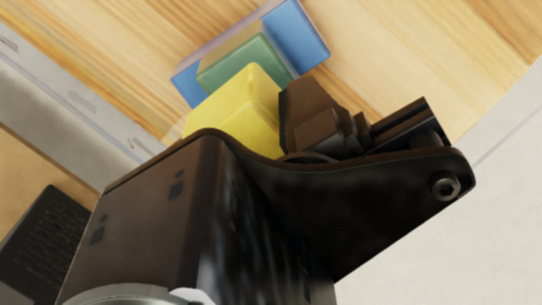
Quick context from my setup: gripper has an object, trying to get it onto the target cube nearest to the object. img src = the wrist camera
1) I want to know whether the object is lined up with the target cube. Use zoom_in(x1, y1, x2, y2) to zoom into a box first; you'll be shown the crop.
zoom_in(160, 0, 390, 230)
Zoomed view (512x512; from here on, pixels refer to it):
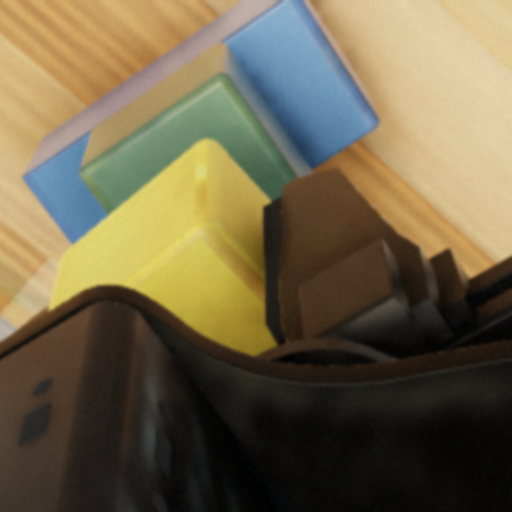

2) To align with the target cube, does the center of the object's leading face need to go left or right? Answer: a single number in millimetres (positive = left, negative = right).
-0.1

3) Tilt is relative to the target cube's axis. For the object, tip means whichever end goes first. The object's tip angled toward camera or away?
toward

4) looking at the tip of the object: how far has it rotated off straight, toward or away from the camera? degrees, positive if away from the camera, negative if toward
-8°

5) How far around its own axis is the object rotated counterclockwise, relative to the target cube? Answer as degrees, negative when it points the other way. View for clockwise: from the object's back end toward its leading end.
6

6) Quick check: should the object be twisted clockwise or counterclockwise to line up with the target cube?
clockwise

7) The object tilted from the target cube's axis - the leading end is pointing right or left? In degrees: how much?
0°

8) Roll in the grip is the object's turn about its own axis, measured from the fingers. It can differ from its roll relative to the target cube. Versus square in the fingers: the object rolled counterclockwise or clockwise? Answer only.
Counterclockwise

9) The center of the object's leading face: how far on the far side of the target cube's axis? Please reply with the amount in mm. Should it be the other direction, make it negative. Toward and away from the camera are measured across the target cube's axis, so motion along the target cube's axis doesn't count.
2.3

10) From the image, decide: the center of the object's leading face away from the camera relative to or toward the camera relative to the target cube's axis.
Away
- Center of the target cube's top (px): (203, 199)
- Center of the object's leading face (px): (201, 268)
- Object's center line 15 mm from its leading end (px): (200, 318)
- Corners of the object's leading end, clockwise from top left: (53, 258), (209, 129), (347, 278), (193, 393)
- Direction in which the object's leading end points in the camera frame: [-0.02, -0.50, 0.87]
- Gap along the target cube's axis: 27.3 mm
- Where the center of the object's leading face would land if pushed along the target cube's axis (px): (202, 213)
